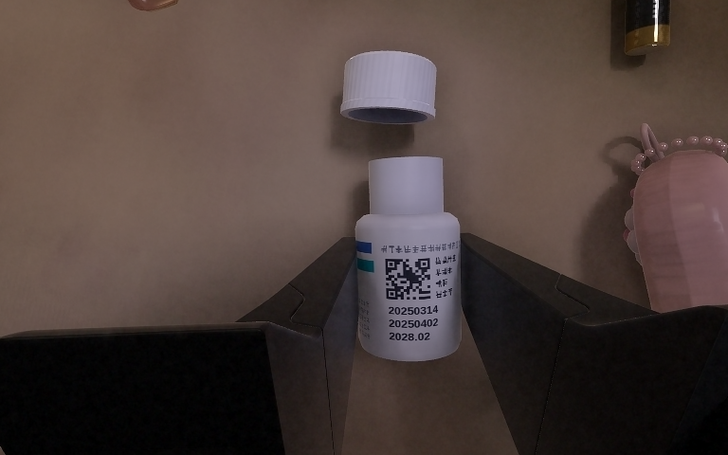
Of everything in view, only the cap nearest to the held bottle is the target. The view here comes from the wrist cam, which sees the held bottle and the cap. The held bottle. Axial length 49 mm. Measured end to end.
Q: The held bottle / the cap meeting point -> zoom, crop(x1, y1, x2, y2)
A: crop(160, 0, 550, 390)
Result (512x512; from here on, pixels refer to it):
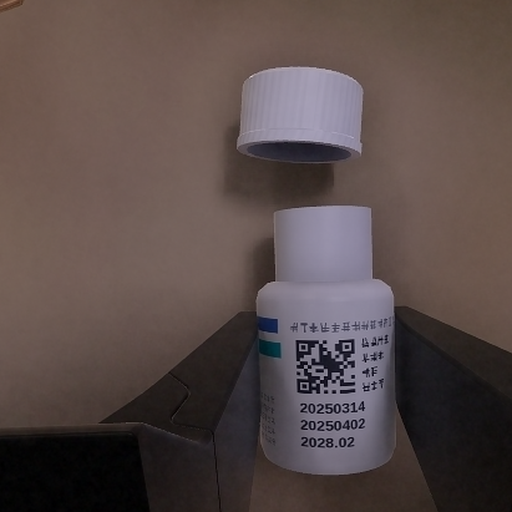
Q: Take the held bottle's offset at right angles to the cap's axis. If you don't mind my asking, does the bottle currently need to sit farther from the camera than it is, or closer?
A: farther
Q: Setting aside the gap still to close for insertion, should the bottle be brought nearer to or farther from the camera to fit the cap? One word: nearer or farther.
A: farther
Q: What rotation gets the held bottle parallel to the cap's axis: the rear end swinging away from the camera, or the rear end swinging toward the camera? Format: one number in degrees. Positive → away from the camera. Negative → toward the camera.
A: 1
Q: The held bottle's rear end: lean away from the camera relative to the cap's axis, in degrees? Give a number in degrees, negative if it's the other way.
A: -1
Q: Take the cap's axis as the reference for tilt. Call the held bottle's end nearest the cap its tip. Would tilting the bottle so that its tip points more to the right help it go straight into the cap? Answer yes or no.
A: yes
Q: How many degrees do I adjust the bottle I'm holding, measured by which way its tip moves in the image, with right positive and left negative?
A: 5°
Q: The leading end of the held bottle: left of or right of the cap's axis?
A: right
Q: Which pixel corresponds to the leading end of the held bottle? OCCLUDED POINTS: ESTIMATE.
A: (321, 211)
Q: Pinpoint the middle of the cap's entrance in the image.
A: (298, 152)
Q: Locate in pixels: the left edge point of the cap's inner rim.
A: (246, 150)
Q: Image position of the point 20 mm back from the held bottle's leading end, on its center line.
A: (324, 312)
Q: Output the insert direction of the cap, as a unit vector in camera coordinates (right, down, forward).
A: [0.06, -0.99, -0.10]
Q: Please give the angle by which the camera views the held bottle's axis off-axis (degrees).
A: 85°
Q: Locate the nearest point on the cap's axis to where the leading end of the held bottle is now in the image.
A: (295, 211)
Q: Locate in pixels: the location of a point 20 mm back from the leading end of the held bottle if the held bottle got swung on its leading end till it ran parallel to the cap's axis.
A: (315, 312)
